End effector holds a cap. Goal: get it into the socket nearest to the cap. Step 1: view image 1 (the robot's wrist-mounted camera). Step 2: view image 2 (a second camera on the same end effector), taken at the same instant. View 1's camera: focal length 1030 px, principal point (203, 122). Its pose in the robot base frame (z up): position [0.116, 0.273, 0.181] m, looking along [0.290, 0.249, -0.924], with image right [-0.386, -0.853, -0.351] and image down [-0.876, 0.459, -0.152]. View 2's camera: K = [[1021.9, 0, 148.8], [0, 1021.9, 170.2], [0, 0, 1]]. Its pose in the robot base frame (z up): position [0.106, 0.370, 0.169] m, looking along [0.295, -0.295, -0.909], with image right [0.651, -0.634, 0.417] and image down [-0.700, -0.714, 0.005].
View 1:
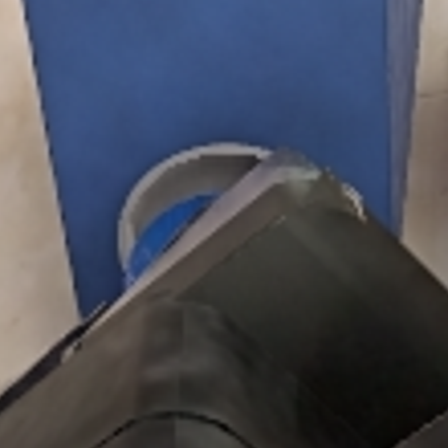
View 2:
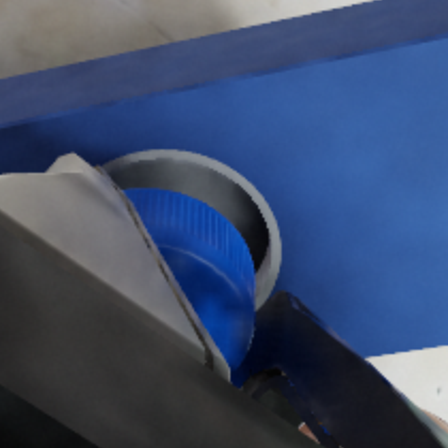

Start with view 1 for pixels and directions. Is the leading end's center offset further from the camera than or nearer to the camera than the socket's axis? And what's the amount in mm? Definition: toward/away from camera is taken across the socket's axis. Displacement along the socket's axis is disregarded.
further, 2.2 mm
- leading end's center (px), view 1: (229, 282)
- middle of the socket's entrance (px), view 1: (228, 244)
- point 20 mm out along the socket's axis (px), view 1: (226, 324)
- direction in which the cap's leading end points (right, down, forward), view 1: [0.01, -0.41, 0.91]
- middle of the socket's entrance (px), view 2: (166, 252)
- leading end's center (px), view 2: (148, 280)
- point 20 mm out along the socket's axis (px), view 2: (157, 332)
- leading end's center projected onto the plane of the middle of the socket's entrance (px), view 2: (151, 255)
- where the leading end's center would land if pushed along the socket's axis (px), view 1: (230, 256)

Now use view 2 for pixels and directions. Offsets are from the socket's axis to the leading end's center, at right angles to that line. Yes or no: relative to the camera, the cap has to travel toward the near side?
Yes

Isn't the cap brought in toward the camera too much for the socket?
No

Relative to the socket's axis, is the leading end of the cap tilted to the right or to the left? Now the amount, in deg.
left, 1.4°

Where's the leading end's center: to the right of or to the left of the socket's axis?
left

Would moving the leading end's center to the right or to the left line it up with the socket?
right
